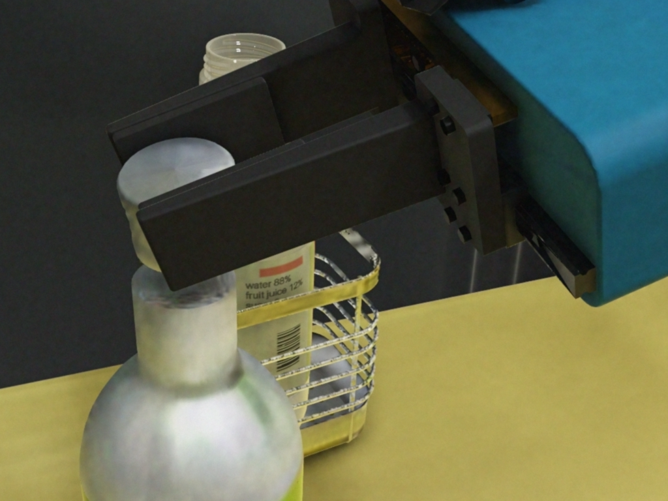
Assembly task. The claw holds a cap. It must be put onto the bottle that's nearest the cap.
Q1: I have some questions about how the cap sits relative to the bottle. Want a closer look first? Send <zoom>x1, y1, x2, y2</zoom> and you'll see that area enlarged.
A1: <zoom>90, 120, 320, 350</zoom>
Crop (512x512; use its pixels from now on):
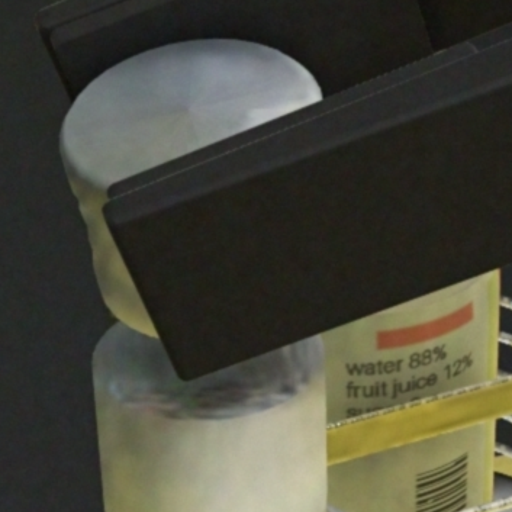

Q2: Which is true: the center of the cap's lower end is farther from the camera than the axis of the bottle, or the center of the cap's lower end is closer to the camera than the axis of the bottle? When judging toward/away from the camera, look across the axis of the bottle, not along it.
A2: Farther

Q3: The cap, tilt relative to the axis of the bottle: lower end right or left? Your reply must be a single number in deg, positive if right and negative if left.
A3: 8.3

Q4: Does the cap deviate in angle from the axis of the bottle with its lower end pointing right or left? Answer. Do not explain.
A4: Right

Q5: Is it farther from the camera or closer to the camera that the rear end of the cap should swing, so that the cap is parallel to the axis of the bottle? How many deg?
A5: Farther, 7.8°
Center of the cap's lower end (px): [225, 265]
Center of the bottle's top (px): [209, 355]
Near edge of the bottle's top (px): [212, 423]
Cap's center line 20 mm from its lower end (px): [193, 126]
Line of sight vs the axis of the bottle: 56.2°
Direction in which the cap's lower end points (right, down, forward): [0.08, 0.75, 0.65]
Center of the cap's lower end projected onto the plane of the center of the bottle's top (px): [229, 344]
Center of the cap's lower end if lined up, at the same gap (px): [205, 276]
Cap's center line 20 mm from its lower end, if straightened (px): [218, 111]
